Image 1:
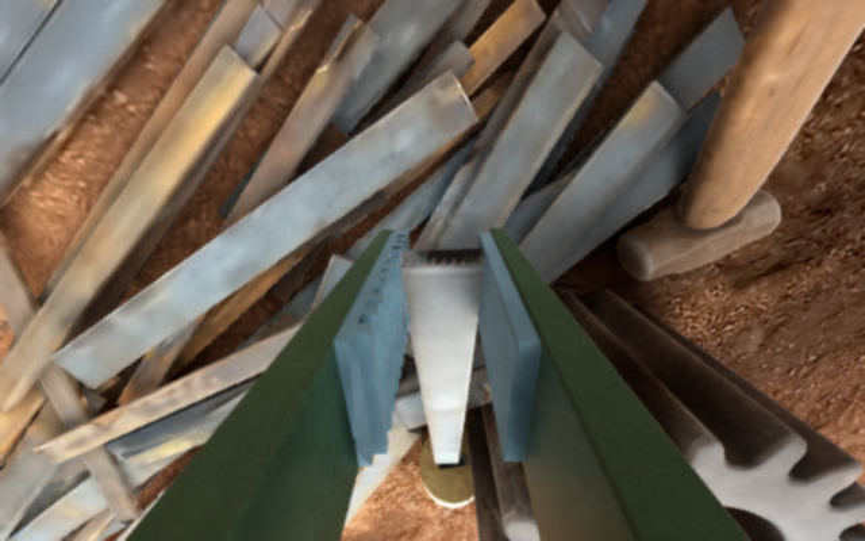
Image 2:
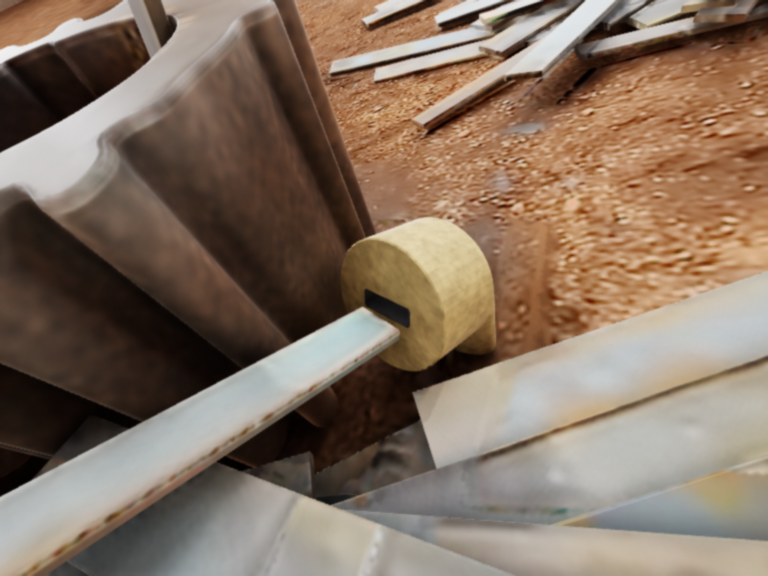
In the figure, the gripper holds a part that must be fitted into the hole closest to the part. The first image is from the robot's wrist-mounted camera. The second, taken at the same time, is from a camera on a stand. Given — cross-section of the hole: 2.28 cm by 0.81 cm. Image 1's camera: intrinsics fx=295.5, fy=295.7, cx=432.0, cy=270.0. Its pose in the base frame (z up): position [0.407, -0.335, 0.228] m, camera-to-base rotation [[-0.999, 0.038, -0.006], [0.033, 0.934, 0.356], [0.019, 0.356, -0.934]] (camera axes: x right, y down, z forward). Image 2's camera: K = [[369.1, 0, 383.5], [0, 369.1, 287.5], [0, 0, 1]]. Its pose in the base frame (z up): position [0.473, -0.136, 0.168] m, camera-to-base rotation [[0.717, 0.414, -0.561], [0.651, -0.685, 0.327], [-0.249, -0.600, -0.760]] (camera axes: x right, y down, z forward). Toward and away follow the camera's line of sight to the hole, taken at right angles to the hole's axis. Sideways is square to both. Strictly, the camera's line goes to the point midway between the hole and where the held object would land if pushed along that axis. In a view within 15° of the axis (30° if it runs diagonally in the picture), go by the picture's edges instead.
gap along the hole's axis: 9 mm
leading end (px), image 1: (446, 459)
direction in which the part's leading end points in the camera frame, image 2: [0.68, -0.34, 0.65]
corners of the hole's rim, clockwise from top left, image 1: (438, 458), (464, 454), (466, 464), (440, 469)
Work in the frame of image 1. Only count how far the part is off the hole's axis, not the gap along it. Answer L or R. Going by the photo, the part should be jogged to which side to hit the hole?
R
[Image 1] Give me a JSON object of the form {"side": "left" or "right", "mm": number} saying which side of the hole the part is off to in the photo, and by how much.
{"side": "left", "mm": 5}
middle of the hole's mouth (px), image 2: (386, 307)
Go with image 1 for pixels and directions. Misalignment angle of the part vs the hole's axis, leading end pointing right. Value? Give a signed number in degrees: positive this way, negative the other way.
1
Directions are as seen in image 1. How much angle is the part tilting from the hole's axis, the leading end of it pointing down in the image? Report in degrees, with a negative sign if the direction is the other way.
-1
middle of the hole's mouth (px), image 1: (452, 461)
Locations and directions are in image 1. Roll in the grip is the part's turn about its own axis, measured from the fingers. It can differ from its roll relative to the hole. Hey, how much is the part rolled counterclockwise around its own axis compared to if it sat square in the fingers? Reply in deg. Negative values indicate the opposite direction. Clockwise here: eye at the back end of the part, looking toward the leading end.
2
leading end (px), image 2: (379, 323)
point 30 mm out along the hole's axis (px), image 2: (326, 341)
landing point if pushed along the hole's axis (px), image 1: (446, 462)
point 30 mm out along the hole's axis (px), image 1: (453, 453)
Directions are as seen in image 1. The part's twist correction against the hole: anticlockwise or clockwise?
The twist correction is anticlockwise.
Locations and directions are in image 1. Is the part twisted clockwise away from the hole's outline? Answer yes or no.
Yes
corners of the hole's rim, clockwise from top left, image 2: (366, 289), (408, 309), (407, 327), (366, 306)
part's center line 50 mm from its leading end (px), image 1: (446, 446)
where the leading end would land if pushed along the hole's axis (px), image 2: (396, 313)
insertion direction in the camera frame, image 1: [0.02, 0.68, 0.73]
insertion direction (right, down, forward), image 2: [0.69, -0.35, 0.63]
